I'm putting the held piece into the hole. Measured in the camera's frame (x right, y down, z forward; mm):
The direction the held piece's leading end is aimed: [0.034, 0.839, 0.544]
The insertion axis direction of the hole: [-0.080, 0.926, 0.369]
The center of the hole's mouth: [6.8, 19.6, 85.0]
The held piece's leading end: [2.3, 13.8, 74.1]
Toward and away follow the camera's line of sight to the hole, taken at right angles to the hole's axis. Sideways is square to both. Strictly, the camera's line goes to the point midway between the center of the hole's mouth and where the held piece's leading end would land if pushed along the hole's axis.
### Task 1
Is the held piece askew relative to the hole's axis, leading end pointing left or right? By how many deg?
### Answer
Right, 5°
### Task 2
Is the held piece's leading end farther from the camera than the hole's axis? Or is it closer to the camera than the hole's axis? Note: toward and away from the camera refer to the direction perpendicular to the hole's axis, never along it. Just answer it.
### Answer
Closer
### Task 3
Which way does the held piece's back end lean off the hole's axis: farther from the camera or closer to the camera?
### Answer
Closer
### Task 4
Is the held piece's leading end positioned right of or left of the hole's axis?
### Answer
Left
